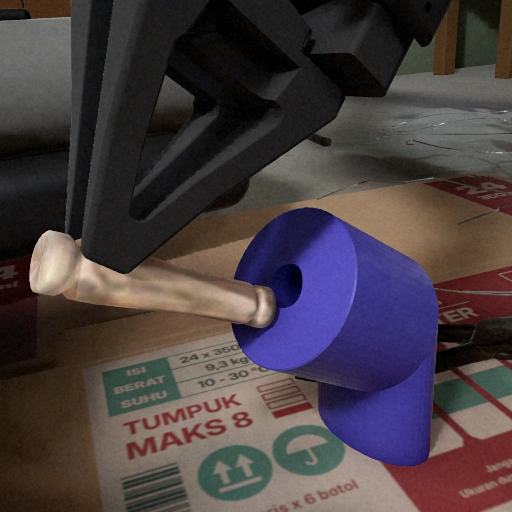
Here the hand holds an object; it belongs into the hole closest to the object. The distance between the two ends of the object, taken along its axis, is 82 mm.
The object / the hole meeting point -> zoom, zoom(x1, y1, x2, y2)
zoom(130, 190, 350, 410)
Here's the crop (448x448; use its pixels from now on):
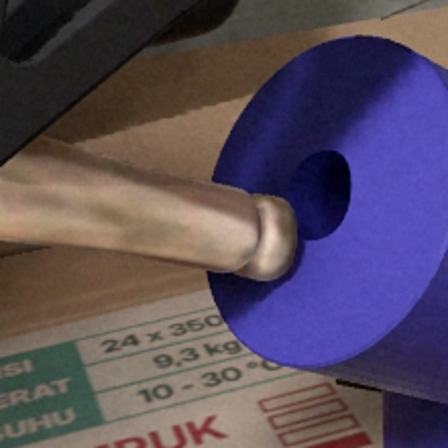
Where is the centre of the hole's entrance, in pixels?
(318, 195)
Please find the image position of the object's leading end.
(271, 239)
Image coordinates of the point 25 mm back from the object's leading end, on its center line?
(161, 216)
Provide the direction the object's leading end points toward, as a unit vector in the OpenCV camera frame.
[0.72, 0.21, 0.66]
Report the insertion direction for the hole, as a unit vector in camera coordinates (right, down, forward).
[0.70, 0.29, 0.65]
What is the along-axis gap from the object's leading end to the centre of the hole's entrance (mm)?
2
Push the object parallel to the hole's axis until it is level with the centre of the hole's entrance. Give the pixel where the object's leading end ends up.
(280, 242)
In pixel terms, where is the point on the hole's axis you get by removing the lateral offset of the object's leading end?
(309, 191)
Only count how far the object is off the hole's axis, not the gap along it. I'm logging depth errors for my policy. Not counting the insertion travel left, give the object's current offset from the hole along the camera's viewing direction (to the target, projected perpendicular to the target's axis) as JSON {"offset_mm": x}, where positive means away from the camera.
{"offset_mm": 5}
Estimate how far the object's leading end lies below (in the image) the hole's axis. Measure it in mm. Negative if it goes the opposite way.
+10
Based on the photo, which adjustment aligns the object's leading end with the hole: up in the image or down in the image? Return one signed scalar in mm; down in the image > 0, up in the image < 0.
-10
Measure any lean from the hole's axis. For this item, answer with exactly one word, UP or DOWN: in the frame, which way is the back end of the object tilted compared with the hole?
DOWN
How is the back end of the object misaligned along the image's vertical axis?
Tilted down
